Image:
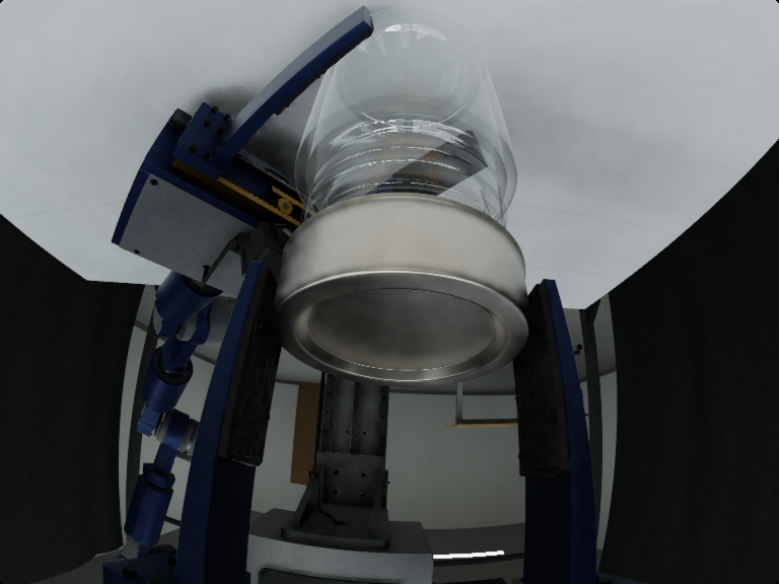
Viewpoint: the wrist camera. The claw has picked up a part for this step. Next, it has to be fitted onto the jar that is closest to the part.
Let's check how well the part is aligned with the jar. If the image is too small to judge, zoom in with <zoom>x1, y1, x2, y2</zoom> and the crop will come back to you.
<zoom>230, 10, 600, 380</zoom>
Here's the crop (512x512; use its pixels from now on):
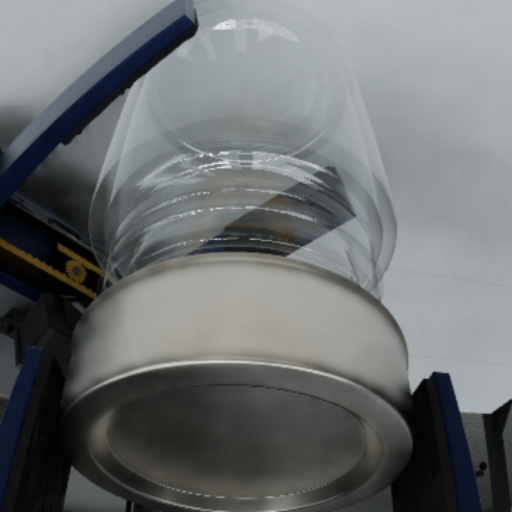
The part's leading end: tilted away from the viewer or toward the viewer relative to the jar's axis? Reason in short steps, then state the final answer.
If it were straight, the part would be seen about 66° from end-on
It's seen about 55° from end-on
Its rear end leans 66 - 55 = 11° toward the viewer, so its leading end points away from the viewer
Final answer: Away
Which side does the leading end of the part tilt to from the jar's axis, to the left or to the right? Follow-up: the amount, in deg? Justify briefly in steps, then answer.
Leading end at (238, 382)
20 mm back along its center line: (235, 466)
If it were straight, that would be at (234, 471)
The difference has a component of 0.5 px to the right
At about 5.01 px/mm, that's 0.5 / 5.01 = 0.1 mm
Its rear end leans asin(0.1 / 20) = 0° that way
Final answer: 0 degrees
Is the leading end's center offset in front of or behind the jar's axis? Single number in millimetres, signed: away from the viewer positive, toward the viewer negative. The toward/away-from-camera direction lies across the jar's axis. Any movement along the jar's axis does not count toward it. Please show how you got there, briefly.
Leading end at (238, 382), jar at (239, 331)
Gap along the axis ≈ 9.1 mm
Pushed straight on, it lands at (239, 345)
Its miss has a component of 13.5 px away from the viewer
Scale that way ≈ 2.23 px/mm
Offset = 13.5 / 2.23 = 6.1 mm
Final answer: 6.1
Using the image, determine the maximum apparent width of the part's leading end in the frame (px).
335 px
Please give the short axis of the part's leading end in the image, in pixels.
204 px
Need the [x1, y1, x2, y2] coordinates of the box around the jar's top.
[100, 235, 380, 388]
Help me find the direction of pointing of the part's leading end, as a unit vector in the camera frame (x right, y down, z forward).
[0.05, -0.83, 0.55]
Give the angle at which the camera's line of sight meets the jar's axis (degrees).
59 degrees
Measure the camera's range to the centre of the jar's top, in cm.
10.0 cm
